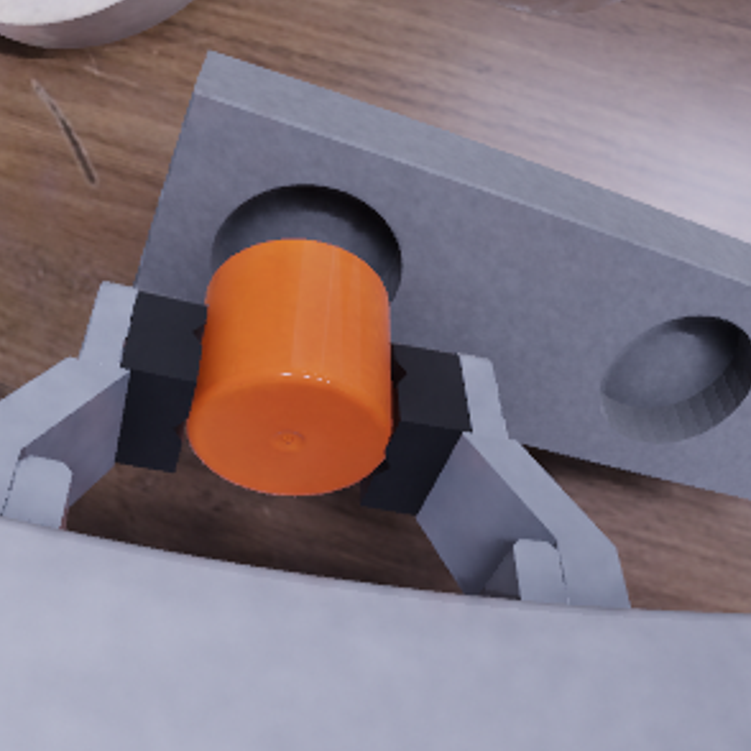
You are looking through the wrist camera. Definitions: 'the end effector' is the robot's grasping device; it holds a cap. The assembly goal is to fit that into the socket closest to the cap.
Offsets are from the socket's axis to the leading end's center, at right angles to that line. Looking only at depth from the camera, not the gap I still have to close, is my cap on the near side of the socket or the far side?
It's on the near side.
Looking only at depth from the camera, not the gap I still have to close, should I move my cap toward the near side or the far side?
Toward the far side.
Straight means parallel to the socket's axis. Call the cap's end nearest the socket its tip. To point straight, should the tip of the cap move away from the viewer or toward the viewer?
away
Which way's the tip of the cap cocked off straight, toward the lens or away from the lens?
Toward
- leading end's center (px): (297, 307)
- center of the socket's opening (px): (306, 268)
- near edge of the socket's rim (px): (313, 184)
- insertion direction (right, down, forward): [0.06, -0.51, 0.86]
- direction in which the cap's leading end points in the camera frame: [0.05, -0.63, 0.77]
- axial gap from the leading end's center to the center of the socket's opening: 15.0 mm
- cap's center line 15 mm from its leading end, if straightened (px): (291, 375)
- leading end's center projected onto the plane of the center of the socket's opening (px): (302, 251)
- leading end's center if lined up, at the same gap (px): (301, 325)
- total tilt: 9 degrees
